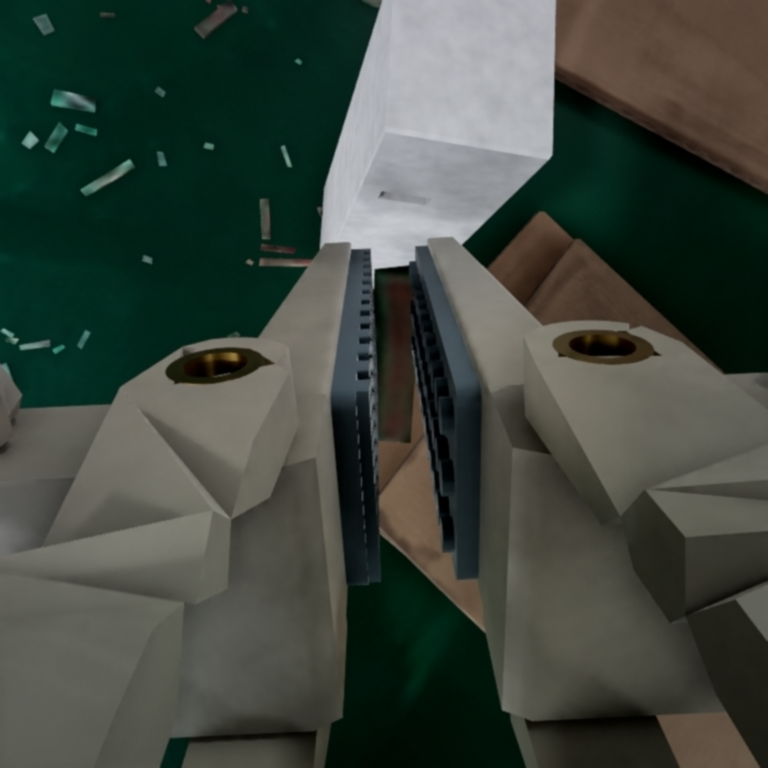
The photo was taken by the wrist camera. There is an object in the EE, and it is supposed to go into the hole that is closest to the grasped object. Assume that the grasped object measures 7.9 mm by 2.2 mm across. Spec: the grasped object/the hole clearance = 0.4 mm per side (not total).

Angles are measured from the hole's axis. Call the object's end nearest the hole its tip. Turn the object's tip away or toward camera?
away
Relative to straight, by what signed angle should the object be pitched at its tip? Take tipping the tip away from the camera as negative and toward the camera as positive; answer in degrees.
-5.6°
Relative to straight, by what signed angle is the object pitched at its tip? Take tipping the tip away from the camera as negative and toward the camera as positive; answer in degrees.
+5.6°
